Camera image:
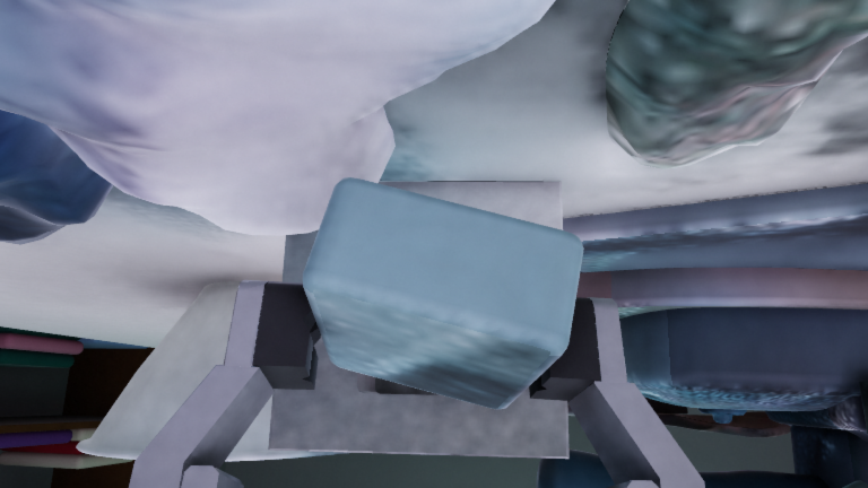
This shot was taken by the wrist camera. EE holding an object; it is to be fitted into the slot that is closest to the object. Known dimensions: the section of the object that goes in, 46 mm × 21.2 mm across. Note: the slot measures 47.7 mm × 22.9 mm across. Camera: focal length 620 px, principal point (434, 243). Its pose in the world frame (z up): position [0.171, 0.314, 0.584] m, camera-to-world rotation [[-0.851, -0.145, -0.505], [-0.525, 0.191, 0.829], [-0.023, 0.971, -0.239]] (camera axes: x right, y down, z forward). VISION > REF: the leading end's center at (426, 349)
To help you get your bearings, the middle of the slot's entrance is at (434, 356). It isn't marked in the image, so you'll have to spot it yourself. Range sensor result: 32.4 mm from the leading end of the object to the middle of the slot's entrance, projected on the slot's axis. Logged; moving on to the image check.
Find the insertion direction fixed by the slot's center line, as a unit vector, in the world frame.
[-0.57, 0.82, 0.00]

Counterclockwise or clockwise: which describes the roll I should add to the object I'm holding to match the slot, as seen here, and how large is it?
Counterclockwise, 13°.

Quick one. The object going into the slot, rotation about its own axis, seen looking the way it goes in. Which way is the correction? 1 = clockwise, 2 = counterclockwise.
2

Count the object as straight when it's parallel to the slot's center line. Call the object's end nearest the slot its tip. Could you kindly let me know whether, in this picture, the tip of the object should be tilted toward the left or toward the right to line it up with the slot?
The tip should be tilted toward the right.

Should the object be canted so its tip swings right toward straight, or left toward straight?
Right

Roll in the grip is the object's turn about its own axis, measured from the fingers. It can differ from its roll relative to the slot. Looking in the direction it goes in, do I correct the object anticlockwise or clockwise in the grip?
anticlockwise

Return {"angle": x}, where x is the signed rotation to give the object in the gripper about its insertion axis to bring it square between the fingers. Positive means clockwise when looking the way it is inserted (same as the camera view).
{"angle": -13}

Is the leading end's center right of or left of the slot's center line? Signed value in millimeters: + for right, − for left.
-0.4

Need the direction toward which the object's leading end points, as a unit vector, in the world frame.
[-0.47, 0.86, 0.18]

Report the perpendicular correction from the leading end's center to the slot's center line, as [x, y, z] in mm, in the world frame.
[-0.3, -0.2, -0.3]

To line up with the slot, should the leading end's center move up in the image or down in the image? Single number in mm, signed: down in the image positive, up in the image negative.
-0.3

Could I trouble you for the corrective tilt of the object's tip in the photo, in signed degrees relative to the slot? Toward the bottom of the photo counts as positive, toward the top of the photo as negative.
-10°

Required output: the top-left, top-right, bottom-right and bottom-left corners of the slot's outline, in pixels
(359, 318), (512, 320), (513, 397), (356, 393)

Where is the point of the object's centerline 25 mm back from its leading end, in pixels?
(432, 321)

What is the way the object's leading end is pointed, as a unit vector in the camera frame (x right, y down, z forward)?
[-0.06, 0.41, 0.91]

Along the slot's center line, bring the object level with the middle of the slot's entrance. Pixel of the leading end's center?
(433, 357)

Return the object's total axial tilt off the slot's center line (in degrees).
12

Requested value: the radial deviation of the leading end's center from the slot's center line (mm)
0.5
